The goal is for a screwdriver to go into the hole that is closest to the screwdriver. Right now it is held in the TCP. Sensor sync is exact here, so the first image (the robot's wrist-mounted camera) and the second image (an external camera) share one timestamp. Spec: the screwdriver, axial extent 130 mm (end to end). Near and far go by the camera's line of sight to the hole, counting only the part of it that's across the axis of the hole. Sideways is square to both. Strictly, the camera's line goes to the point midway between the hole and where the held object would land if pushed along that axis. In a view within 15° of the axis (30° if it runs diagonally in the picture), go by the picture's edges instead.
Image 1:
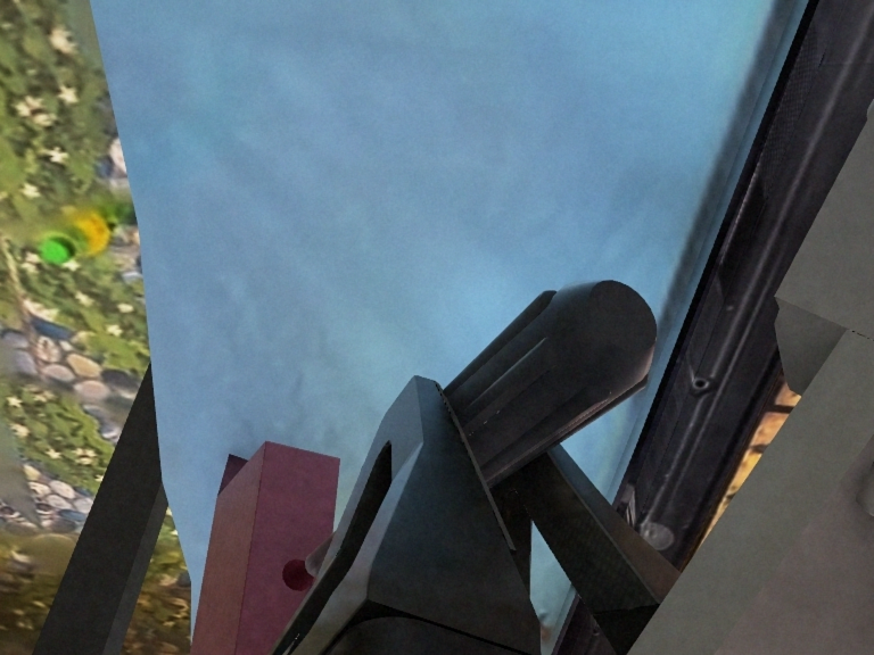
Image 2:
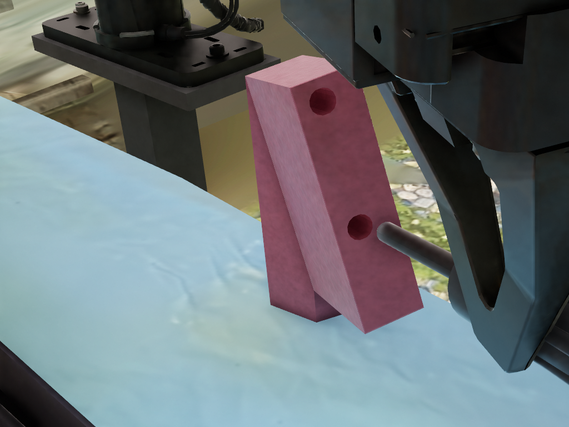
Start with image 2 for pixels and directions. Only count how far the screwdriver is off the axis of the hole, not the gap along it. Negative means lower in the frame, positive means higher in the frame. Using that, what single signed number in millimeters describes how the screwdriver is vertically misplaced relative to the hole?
+3 mm

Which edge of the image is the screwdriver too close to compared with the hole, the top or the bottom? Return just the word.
top
